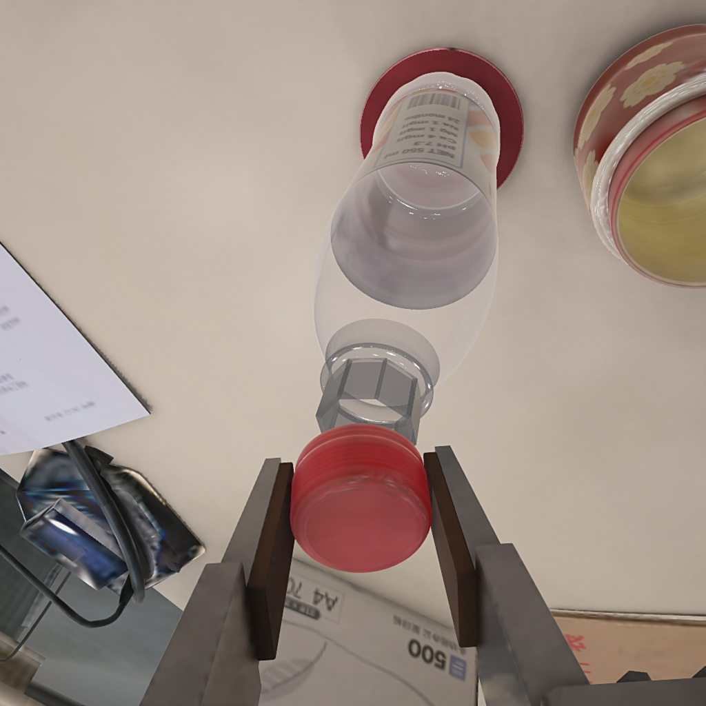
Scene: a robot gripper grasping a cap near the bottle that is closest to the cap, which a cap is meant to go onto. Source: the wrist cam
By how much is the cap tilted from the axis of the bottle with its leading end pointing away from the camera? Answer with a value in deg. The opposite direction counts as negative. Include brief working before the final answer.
Leading end at [359, 474]
10 mm back along its center line: [360, 503]
If it were straight, that would be at [351, 508]
The difference has a component of 5.4 px closer to the camera
At about 2.47 px/mm, that's 5.4 / 2.47 = 2.2 mm
Its back end leans asin(2.2 / 10) = 13° that way, so its leading end points farther from the camera
Answer: 13
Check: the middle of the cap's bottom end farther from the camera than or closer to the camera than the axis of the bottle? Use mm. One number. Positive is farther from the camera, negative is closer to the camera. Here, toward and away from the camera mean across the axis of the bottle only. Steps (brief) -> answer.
Leading end at [359, 474], bottle at [365, 430]
Gap along the axis ≈ 12.1 mm
Pushed straight on, it lands at [368, 437]
Its miss has a component of 6.6 px farther from the camera
Scale that way ≈ 2.52 px/mm
Offset = 6.6 / 2.52 = 2.6 mm
Answer: 2.6
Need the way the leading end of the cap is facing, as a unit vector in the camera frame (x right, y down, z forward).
[-0.01, -0.49, 0.87]
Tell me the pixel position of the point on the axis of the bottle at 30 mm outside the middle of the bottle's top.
[341, 531]
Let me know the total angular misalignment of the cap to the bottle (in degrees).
16
